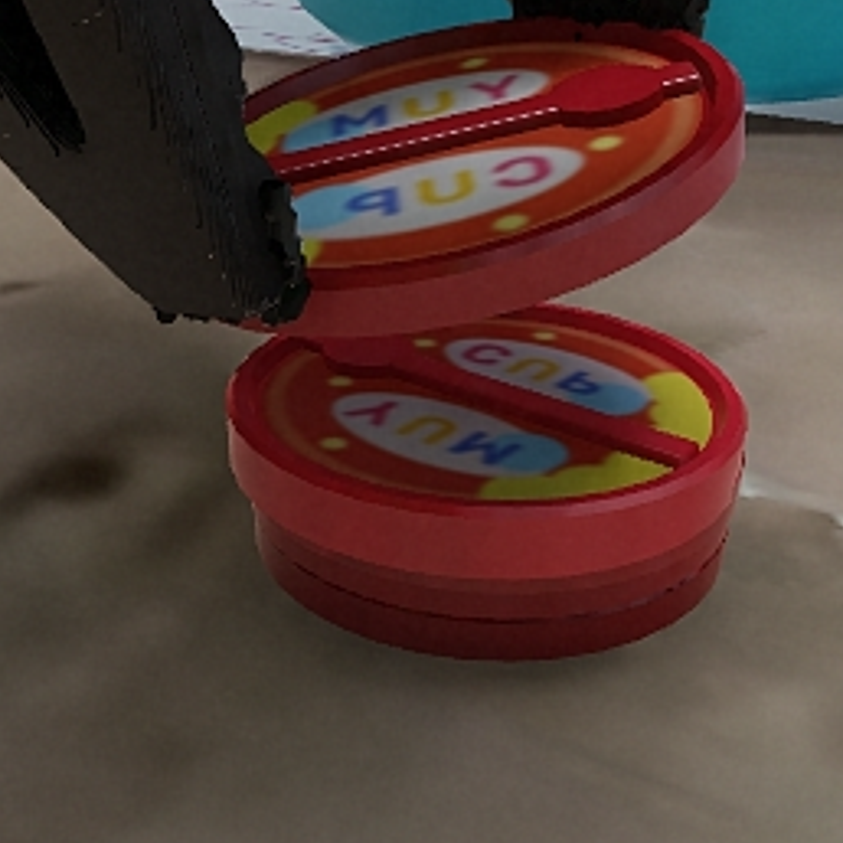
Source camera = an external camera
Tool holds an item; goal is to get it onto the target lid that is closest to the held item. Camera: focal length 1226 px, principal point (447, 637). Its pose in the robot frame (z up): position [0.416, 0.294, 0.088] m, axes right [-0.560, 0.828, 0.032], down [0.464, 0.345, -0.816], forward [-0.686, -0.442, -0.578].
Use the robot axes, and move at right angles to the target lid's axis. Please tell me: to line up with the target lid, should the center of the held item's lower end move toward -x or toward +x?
-x

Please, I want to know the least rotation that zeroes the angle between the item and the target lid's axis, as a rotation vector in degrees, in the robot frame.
[-6, -14, 0]

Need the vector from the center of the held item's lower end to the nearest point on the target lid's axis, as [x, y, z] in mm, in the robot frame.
[-6.2, 1.9, 0.0]

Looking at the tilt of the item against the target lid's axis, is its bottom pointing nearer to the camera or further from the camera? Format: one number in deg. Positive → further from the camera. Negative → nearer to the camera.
8.4

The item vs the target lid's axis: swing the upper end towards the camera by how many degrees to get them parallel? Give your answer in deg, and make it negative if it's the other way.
-8.4

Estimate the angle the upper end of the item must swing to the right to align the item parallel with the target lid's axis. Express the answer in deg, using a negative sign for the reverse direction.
12.6

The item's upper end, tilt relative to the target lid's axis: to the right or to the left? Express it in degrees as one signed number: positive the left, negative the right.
12.6

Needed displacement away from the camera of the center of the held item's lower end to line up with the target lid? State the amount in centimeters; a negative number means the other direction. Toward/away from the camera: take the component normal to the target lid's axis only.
0.43

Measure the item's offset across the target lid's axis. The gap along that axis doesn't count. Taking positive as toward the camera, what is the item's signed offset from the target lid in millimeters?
+4.3 mm

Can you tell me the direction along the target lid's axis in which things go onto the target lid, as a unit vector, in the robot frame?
[0.00, 0.00, -1.00]

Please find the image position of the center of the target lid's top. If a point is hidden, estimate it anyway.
(487, 384)

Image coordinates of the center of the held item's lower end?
(441, 179)

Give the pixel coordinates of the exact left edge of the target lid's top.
(226, 373)

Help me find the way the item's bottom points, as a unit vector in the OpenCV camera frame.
[0.19, 0.71, 0.67]

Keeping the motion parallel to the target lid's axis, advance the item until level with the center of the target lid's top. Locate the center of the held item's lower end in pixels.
(434, 400)
